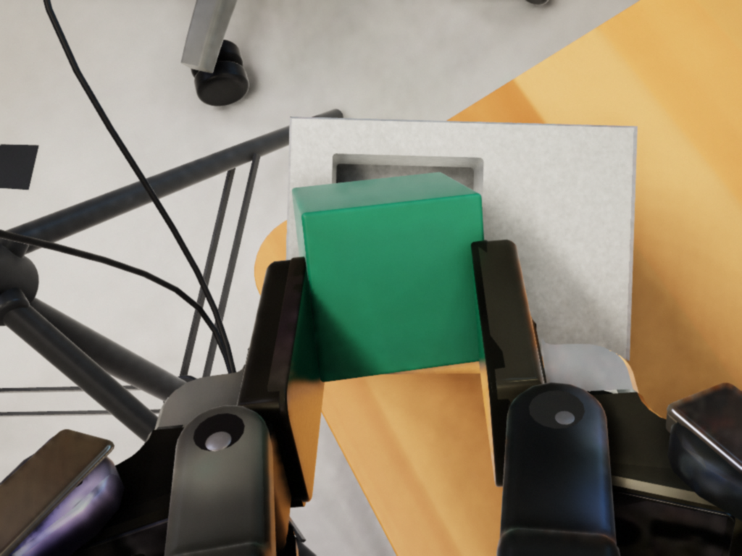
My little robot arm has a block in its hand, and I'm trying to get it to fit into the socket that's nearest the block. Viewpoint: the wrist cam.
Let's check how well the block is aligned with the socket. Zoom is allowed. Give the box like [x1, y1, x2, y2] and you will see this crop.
[200, 30, 550, 380]
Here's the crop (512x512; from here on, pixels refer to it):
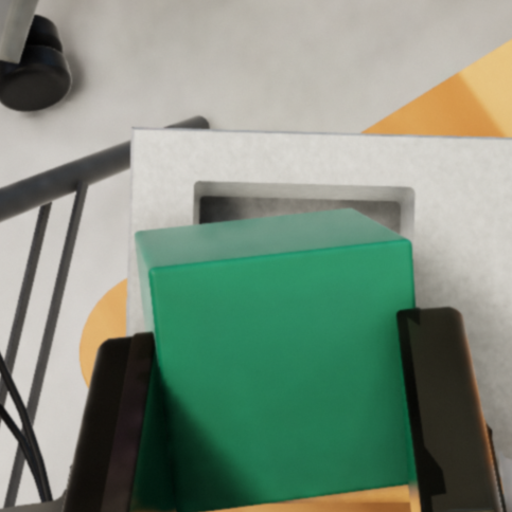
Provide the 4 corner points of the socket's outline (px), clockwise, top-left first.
(194, 180), (416, 186), (409, 403), (187, 397)
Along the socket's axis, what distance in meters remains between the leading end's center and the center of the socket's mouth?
Hard to tell when looking along the axis: roughly 0.0000 to 0.0120 m. A side view would settle it.
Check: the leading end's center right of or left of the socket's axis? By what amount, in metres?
0.0066 m left
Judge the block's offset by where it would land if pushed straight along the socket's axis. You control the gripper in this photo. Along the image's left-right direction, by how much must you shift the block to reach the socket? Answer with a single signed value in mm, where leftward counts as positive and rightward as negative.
-6.6 mm
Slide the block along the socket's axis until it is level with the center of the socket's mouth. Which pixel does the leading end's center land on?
(254, 325)
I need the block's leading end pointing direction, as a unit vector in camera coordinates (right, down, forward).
[-0.14, -0.24, 0.96]
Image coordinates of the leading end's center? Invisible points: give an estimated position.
(254, 324)
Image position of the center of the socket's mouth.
(301, 292)
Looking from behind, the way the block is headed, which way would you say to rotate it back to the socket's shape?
Clockwise.
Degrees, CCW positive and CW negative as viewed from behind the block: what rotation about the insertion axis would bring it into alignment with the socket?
-7.6°
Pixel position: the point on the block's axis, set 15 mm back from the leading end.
(271, 349)
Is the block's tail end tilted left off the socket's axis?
no
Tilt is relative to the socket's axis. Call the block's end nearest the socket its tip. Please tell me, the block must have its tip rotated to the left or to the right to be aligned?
To the right.
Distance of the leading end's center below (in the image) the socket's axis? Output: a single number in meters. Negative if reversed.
0.0046
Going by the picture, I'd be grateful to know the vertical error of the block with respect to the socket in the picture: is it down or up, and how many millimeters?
Down, 4.6 mm
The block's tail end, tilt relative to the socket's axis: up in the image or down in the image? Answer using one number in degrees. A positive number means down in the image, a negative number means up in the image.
12.8
